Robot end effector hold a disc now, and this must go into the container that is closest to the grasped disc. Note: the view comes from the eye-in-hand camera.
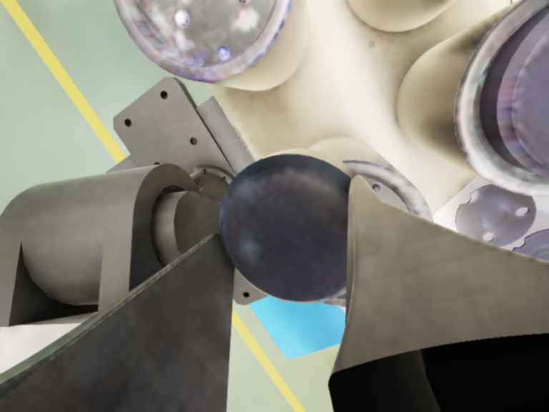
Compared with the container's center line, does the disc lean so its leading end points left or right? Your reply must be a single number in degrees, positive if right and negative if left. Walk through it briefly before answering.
Leading end at (299, 220)
10 mm back along its center line: (294, 230)
If it were straight, that would be at (297, 231)
The difference has a component of 2.9 px left
At about 2.66 px/mm, that's 2.9 / 2.66 = 1.1 mm
Its rear end leans asin(1.1 / 10) = 6° that way, so its leading end points right
Answer: 6
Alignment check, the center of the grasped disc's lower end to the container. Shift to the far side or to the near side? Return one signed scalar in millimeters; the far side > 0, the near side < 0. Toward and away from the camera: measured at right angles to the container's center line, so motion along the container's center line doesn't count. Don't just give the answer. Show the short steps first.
Leading end at (299, 220), container at (347, 241)
Gap along the axis ≈ 9.9 mm
Pushed straight in, it lands at (301, 212)
Its miss has a component of 28.6 px to the near side
Scale that way ≈ 2.08 px/mm
Offset = 28.6 / 2.08 = 13.8 mm
Answer: 13.8
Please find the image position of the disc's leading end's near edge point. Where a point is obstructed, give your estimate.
(298, 148)
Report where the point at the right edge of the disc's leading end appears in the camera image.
(375, 225)
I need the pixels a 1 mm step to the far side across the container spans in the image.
2.0
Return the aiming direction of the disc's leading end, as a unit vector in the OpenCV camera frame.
[0.27, -0.31, 0.91]
